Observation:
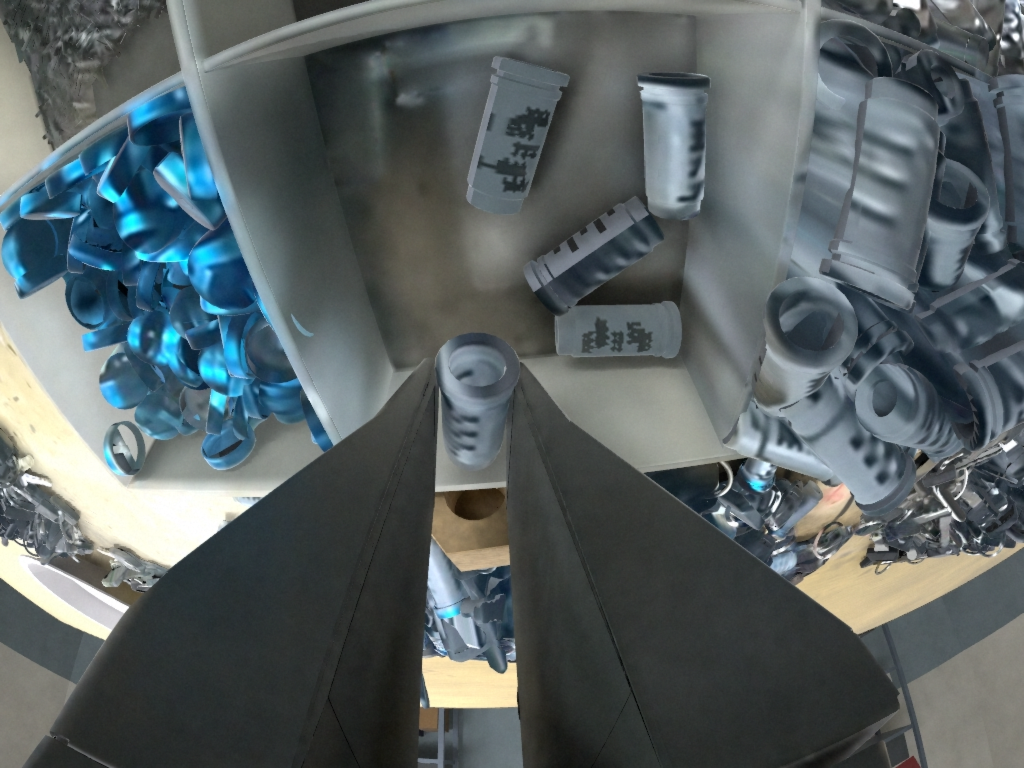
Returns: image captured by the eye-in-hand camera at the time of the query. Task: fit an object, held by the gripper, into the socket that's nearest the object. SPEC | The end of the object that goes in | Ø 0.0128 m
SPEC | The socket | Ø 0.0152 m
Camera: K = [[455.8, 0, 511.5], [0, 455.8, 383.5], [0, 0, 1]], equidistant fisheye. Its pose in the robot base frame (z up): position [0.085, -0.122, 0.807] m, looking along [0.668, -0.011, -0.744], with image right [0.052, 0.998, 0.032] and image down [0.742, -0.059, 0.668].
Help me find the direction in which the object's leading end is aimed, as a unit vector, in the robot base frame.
[0.97, -0.15, -0.20]

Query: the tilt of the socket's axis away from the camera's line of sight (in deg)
20°

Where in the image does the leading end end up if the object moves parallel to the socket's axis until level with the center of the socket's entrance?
(477, 467)

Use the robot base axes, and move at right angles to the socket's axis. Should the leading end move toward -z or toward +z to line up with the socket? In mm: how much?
+z, 6 mm

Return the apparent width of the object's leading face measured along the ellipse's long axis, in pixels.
52 px

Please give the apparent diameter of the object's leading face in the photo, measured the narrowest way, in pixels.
45 px

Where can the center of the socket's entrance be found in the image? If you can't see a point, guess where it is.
(474, 489)

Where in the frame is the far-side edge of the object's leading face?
(465, 426)

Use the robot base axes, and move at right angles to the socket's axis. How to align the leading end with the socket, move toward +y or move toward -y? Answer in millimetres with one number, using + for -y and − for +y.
1

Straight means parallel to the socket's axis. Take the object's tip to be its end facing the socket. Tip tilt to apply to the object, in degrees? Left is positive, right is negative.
-9°

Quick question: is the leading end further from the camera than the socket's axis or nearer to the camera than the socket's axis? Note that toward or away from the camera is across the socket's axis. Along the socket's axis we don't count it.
further

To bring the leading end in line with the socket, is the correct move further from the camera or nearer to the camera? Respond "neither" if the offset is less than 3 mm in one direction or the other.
nearer

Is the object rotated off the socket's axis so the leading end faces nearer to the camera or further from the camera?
nearer

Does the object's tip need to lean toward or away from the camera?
It needs to lean away from the camera.

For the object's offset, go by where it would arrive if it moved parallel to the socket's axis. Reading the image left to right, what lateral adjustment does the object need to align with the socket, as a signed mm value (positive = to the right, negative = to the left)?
-2 mm

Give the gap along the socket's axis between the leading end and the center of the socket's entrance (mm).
11 mm

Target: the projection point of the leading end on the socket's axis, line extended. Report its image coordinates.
(469, 473)

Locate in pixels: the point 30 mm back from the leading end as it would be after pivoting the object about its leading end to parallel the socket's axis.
(453, 374)

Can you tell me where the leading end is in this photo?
(472, 448)

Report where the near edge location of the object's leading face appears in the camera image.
(479, 471)

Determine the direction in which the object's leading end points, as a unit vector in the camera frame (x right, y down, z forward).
[-0.10, 0.60, 0.80]

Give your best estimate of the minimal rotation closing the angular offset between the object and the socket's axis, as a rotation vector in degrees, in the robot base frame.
[2, 4, 7]
